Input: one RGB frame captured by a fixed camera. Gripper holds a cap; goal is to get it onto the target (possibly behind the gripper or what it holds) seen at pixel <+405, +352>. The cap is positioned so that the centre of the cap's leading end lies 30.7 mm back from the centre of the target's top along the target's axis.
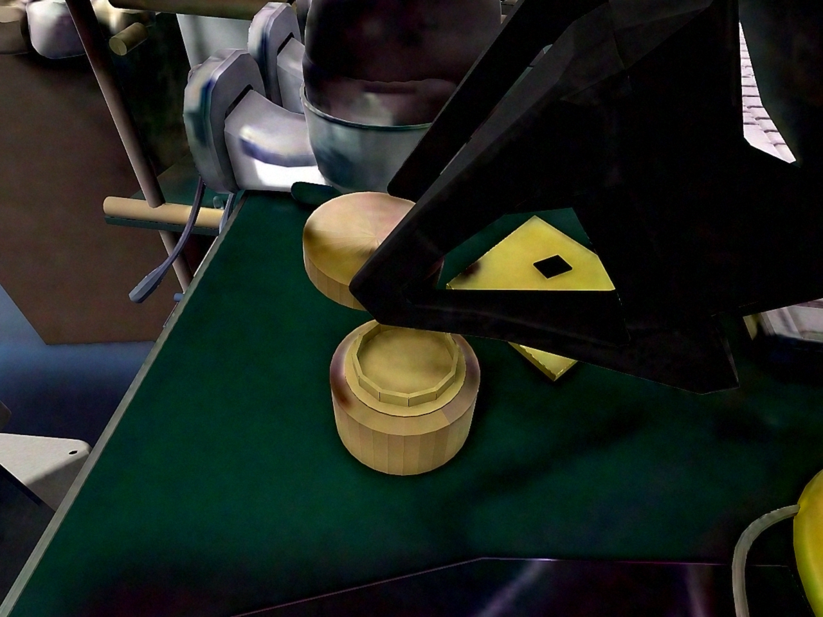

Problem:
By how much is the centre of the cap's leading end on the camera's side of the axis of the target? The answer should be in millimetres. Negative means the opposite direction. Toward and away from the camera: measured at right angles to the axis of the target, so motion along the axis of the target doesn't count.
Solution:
-10
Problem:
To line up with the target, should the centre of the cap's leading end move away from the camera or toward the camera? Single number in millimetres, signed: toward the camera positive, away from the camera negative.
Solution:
10
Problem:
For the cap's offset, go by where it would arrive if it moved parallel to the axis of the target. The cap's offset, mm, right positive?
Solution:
-10 mm
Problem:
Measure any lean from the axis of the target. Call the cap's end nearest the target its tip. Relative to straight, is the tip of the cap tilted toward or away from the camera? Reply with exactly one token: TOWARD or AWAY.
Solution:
AWAY
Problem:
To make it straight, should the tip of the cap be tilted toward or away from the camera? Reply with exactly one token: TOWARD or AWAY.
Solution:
TOWARD
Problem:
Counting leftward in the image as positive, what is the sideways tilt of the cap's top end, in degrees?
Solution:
-5°
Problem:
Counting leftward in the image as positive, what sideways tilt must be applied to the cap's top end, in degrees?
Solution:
5°
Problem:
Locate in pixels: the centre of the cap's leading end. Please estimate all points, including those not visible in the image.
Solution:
(374, 258)
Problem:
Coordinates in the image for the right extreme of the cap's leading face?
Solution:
(442, 263)
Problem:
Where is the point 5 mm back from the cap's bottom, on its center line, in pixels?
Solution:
(375, 245)
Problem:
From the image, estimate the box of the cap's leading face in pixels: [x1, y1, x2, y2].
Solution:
[304, 213, 441, 311]
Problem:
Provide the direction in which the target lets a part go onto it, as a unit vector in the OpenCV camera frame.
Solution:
[-0.03, 0.70, 0.71]
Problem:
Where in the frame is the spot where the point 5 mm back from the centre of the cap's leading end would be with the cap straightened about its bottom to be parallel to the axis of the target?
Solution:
(373, 244)
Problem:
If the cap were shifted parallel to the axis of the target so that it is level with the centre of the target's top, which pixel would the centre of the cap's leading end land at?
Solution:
(376, 329)
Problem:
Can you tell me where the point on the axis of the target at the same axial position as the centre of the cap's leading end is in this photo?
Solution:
(408, 282)
